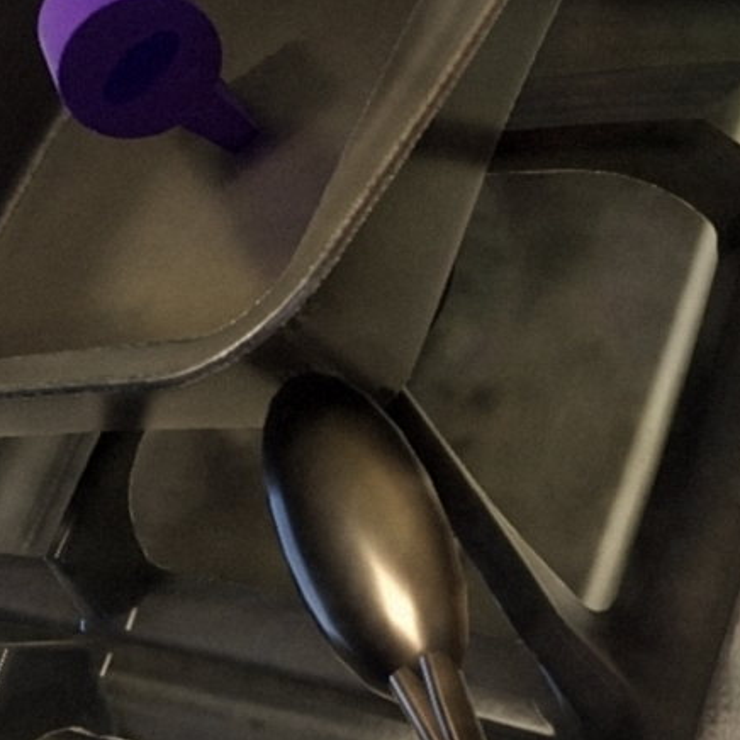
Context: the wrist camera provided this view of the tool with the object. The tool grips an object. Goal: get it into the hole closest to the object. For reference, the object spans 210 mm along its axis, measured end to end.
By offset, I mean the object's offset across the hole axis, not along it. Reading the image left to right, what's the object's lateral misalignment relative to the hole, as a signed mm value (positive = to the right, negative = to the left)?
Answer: -3.2 mm

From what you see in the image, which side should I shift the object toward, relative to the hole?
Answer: The right
